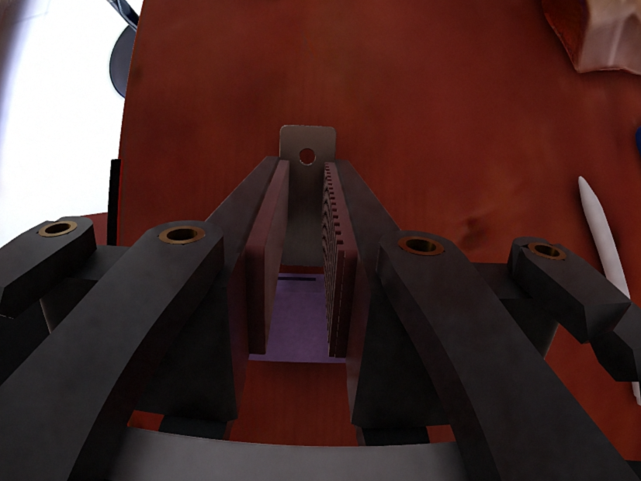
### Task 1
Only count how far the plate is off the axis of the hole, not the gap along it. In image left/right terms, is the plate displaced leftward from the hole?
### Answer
No

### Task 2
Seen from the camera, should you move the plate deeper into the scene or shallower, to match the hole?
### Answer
Shallower
